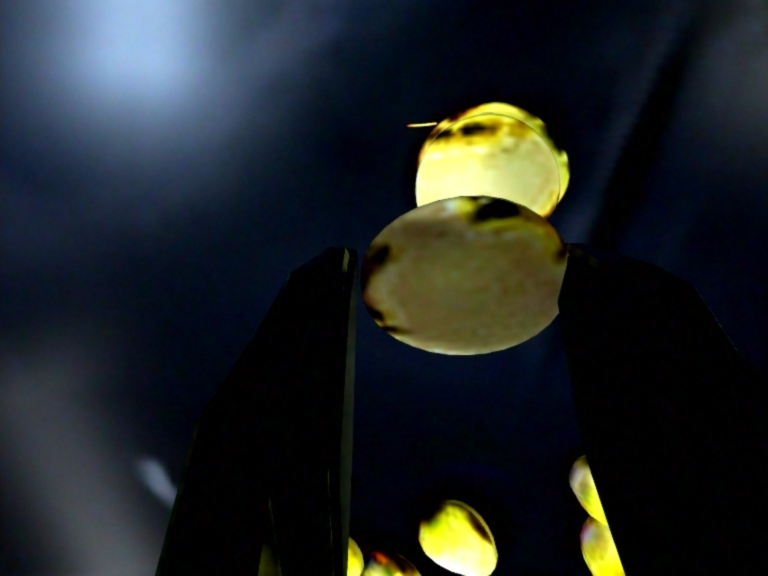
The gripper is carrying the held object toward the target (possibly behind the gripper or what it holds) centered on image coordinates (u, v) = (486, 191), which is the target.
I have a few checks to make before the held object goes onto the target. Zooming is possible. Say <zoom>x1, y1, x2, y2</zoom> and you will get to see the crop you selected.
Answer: <zoom>270, 0, 720, 450</zoom>
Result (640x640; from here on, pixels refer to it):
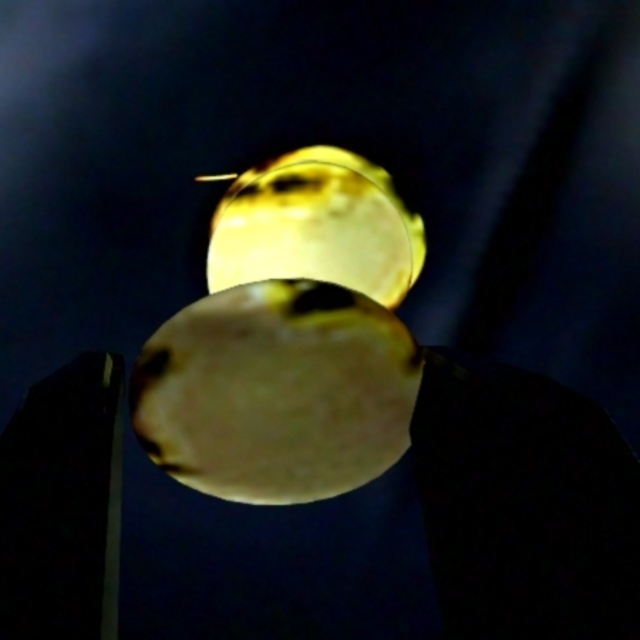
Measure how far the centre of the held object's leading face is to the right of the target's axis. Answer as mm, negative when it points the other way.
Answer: -5.3
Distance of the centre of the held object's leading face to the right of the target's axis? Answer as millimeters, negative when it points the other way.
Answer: -5.3
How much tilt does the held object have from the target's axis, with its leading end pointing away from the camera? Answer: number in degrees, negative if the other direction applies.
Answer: -12
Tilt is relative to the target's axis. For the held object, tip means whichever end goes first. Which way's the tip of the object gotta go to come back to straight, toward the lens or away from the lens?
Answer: Away
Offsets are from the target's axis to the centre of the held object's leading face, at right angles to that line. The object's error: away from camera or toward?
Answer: Toward the camera.
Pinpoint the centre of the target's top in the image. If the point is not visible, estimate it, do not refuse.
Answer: (308, 271)
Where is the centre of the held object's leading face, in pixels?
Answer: (278, 392)
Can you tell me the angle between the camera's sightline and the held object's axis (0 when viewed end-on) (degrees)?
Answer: 40
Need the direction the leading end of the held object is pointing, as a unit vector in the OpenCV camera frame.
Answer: [0.09, -0.65, 0.75]
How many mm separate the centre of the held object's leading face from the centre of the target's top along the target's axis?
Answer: 53.0 mm
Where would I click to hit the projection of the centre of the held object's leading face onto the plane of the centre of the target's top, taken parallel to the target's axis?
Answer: (273, 242)
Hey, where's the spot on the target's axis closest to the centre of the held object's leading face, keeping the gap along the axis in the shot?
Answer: (327, 431)
